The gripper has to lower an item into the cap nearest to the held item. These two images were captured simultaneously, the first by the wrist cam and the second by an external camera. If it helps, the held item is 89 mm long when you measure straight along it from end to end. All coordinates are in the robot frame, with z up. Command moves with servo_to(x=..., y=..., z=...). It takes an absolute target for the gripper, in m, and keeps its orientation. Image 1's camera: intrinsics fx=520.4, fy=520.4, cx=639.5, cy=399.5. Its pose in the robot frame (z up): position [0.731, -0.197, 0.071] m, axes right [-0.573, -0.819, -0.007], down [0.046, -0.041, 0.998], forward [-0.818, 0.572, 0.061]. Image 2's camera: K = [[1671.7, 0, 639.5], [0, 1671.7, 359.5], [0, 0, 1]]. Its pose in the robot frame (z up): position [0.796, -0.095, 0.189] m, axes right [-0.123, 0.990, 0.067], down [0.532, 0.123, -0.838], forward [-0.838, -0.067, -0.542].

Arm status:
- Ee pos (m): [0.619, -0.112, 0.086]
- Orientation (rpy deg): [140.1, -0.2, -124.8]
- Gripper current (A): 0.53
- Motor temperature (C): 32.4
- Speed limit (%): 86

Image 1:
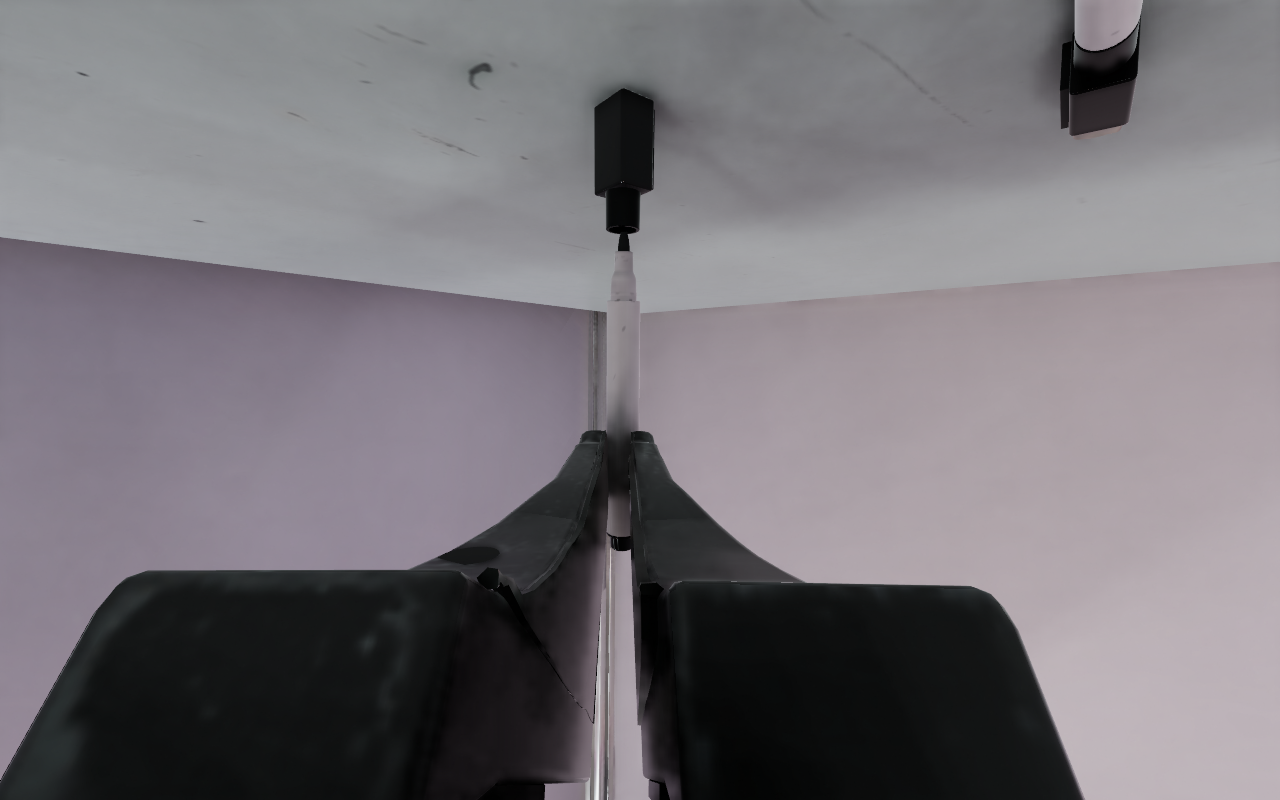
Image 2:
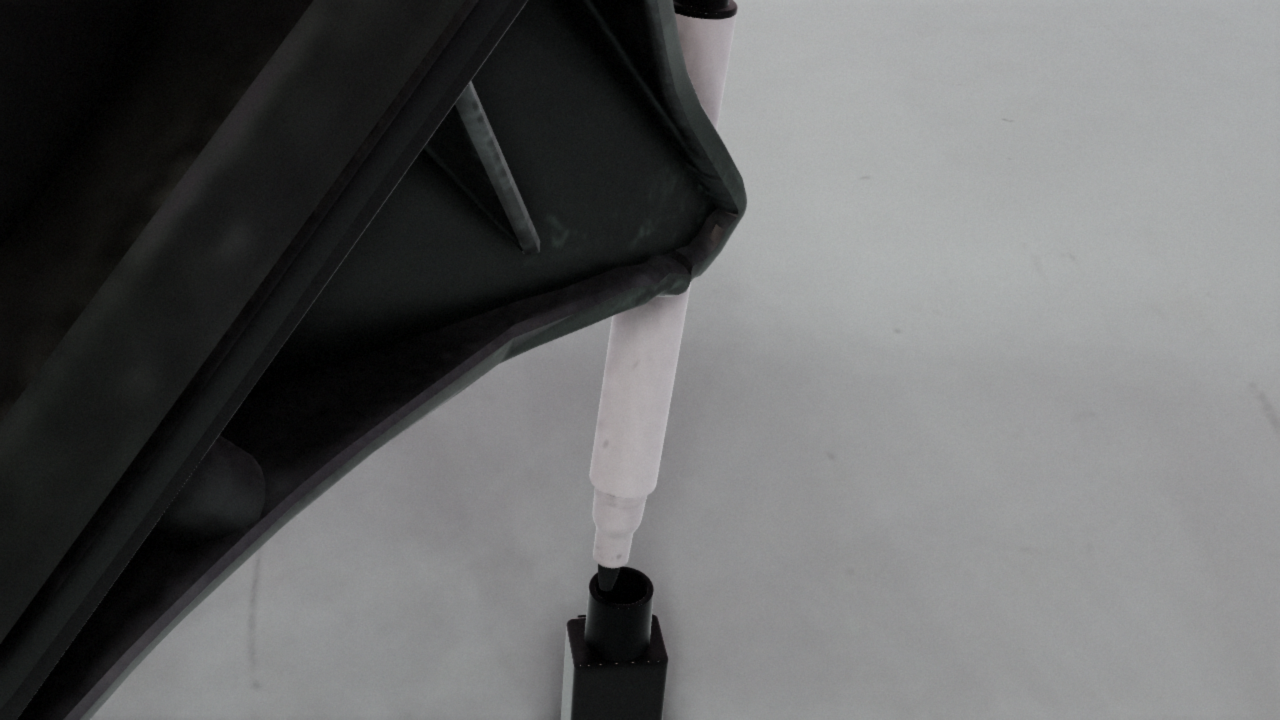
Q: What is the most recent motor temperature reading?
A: 32.4 C

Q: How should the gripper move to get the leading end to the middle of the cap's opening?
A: servo_to(x=0.617, y=-0.110, z=0.085)

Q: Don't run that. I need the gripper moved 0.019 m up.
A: servo_to(x=0.619, y=-0.112, z=0.105)
